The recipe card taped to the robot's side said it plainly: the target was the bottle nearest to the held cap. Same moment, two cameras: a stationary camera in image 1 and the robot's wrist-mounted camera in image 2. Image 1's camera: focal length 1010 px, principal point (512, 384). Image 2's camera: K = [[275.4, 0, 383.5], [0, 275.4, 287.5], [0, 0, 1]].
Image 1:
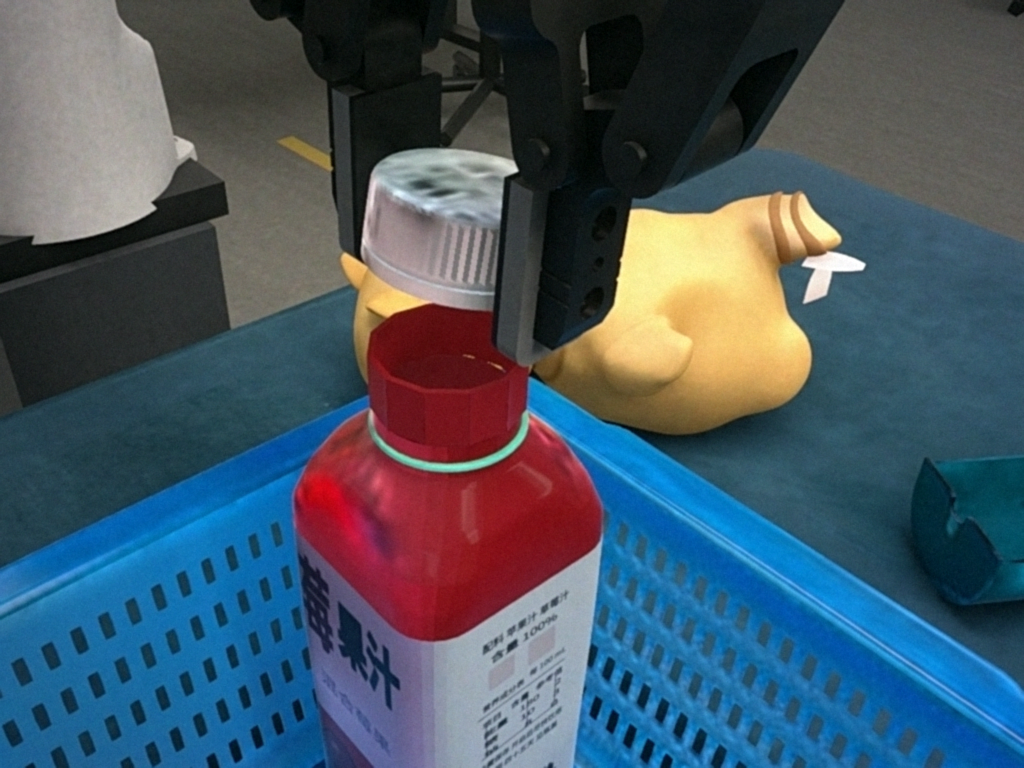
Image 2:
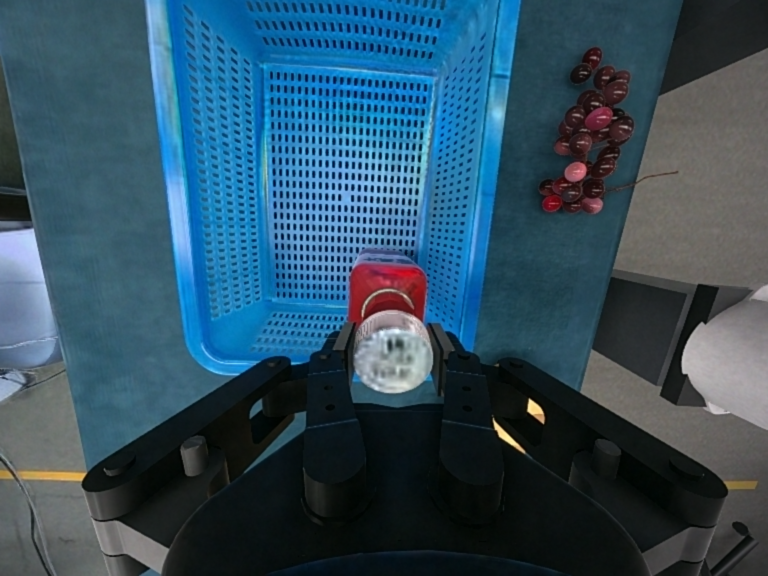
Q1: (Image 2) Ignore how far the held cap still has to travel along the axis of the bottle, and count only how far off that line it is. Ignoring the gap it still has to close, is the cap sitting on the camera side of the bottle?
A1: No
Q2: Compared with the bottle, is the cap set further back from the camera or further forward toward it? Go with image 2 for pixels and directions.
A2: Further back
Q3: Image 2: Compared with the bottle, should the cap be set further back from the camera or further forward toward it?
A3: Further forward
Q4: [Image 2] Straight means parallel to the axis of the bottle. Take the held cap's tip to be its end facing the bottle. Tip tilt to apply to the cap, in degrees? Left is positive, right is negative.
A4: +4°
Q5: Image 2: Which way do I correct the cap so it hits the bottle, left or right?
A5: right
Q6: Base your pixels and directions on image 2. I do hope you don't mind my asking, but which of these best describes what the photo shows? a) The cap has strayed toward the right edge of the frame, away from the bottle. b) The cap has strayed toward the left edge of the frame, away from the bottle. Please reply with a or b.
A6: b
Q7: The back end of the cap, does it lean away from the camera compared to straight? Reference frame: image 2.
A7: Yes
